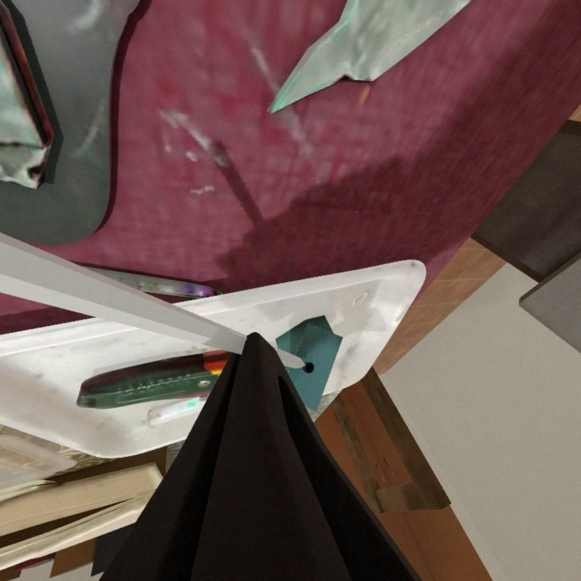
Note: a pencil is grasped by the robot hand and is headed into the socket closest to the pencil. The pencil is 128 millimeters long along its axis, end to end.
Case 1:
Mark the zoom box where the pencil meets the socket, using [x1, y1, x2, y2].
[250, 310, 350, 410]
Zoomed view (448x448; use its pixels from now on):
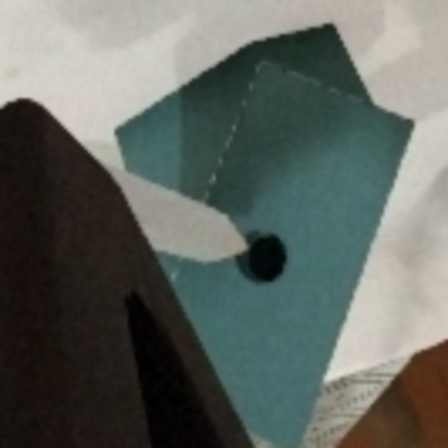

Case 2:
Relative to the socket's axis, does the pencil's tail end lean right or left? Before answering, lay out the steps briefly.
Leading end at (243, 246)
30 mm back along its center line: (164, 219)
If it were straight, that would be at (217, 238)
The difference has a component of 53.6 px left
At about 9.41 px/mm, that's 53.6 / 9.41 = 5.7 mm
Its tail end leans asin(5.7 / 30) = 11° that way, so its leading end points right
Answer: left

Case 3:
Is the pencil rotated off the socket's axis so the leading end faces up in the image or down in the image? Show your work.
Leading end at (243, 246)
30 mm back along its center line: (164, 219)
If it were straight, that would be at (217, 238)
The difference has a component of 19.1 px up in the image
At about 10.04 px/mm, that's 19.1 / 10.04 = 1.9 mm
Its tail end leans asin(1.9 / 30) = 4° that way, so its leading end points down in the image
Answer: down

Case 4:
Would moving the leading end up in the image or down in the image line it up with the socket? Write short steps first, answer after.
Leading end at (243, 246), socket at (260, 256)
Gap along the axis ≈ 3.5 mm
Pushed straight in, it lands at (245, 247)
Its miss has a component of 9.1 px up in the image
Scale that way ≈ 7.87 px/mm
Offset = 9.1 / 7.87 = 1.2 mm
Answer: down

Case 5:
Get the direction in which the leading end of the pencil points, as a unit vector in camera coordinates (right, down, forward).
[0.33, 0.38, 0.86]
